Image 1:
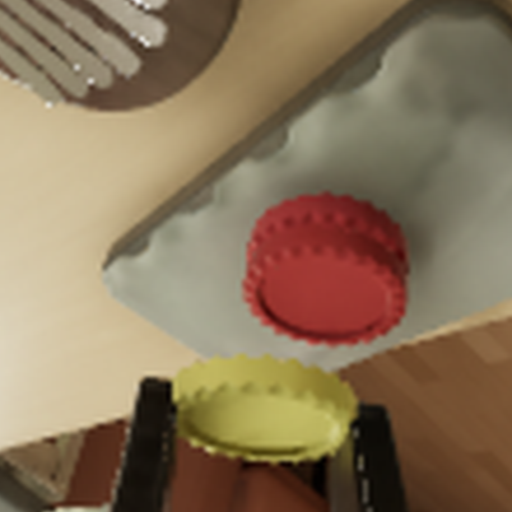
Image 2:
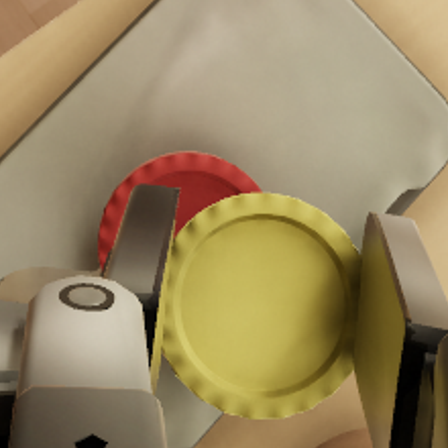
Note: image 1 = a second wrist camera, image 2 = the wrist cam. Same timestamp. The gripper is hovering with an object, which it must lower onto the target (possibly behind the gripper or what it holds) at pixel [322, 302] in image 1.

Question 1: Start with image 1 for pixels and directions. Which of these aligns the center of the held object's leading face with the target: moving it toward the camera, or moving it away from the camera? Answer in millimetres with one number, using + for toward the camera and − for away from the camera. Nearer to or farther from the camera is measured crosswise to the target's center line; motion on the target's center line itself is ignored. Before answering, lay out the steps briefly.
Leading end at (260, 395), target at (322, 302)
Gap along the axis ≈ 25.0 mm
Pushed straight on, it lands at (277, 283)
Its miss has a component of 12.4 px toward the camera
Scale that way ≈ 3.13 px/mm
Offset = 12.4 / 3.13 = 4.0 mm
So: -4.0
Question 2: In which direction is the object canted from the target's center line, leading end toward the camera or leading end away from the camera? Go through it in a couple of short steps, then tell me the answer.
If it were straight, the object would be seen about 61° from end-on
It's seen about 66° from end-on
Its tail end leans 66 - 61 = 5° away from the camera, so its leading end points toward the camera
So: Toward
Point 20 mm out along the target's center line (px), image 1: (314, 390)
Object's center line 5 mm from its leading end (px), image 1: (259, 423)
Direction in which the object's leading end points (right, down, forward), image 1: [0.12, -0.79, 0.60]
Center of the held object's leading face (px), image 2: (260, 300)
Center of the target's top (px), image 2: (189, 244)
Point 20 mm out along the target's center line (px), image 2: (199, 265)
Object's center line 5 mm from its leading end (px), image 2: (262, 303)
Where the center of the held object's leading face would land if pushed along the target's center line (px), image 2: (239, 269)
